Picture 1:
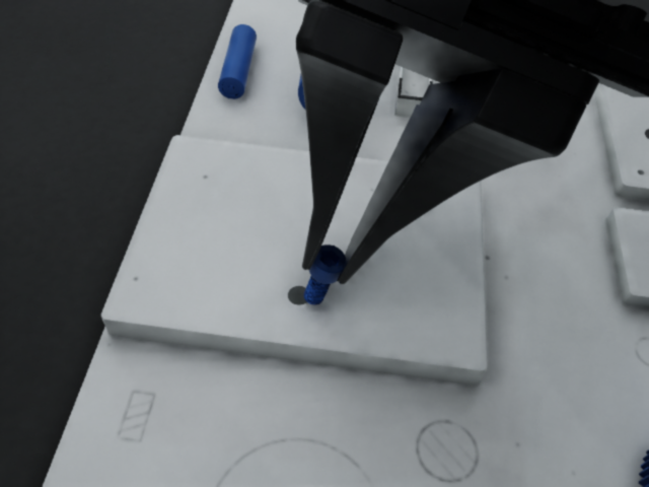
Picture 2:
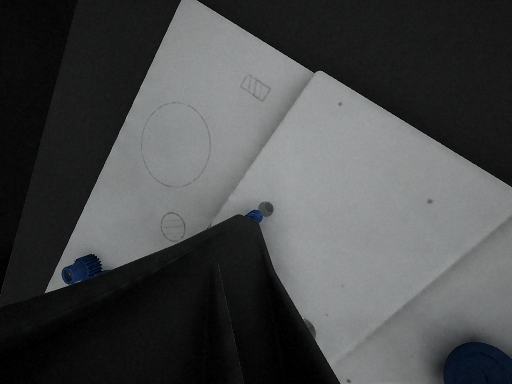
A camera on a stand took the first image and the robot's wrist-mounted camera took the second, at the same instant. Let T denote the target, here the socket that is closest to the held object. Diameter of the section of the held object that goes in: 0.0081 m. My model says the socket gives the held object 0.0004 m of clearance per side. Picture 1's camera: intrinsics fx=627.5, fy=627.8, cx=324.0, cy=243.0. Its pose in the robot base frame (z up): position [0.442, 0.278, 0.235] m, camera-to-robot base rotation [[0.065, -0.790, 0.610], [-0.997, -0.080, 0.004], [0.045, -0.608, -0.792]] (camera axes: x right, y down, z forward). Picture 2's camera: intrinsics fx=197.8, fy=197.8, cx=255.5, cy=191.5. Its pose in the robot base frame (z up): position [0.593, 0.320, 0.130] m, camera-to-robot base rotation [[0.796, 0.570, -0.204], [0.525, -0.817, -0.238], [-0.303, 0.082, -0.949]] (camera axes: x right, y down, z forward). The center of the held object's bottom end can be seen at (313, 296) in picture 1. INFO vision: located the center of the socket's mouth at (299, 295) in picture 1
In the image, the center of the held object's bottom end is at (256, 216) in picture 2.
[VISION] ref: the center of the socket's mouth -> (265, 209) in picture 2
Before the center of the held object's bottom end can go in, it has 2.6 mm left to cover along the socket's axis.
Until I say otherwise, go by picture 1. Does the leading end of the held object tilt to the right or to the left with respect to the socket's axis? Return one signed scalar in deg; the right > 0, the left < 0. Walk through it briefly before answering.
Leading end at (313, 296)
20 mm back along its center line: (324, 270)
If it were straight, that would be at (315, 268)
The difference has a component of 9.7 px to the right
At about 2.67 px/mm, that's 9.7 / 2.67 = 3.6 mm
Its back end leans asin(3.6 / 20) = 10° that way, so its leading end points to the left
So: -10
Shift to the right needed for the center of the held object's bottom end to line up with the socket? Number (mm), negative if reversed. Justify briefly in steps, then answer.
Leading end at (313, 296), socket at (299, 295)
Gap along the axis ≈ 2.6 mm
Pushed straight in, it lands at (313, 300)
Its miss has a component of 14.4 px to the right
Scale that way ≈ 2.48 px/mm
Offset = 14.4 / 2.48 = 5.8 mm
So: -5.8
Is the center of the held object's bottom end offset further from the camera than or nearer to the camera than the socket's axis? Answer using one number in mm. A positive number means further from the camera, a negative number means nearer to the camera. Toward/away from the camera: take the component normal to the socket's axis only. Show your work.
Picture 1: leading end at (313, 296), socket at (299, 295)
Picture 2: leading end at (256, 216), socket at (265, 209)
Let g be the gap along the axis, d the offset away from picture 1's camera, and s the offset to the right in picture 1
s ≈ 5.8 mm
In picture 1 it looks -0.5 mm out along the axis: 0.54 g + 0.84 d - 0.02 s = -0.5
In picture 2 it looks 0.5 mm across the axis (down is positive): 0.91 d + 0.42 s = 0.5
Solving: g = 2.6 mm, d = -2.1 mm
So: -2.1
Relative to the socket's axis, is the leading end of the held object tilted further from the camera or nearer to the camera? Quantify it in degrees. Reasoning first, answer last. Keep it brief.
Leading end at (313, 296)
20 mm back along its center line: (324, 270)
If it were straight, that would be at (315, 268)
The difference has a component of 1.5 px nearer to the camera
At about 2.18 px/mm, that's 1.5 / 2.18 = 0.7 mm
Its back end leans asin(0.7 / 20) = 2° that way, so its leading end points further from the camera
So: further, 2 degrees
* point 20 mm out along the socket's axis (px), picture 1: (299, 266)
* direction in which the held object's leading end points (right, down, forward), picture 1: [-0.23, 0.56, 0.79]
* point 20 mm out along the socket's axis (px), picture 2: (255, 215)
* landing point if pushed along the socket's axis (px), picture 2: (257, 215)
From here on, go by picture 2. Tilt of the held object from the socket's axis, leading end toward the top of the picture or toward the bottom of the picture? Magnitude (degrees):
up, 8 degrees
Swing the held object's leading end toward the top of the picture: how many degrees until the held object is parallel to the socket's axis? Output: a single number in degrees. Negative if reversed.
-8
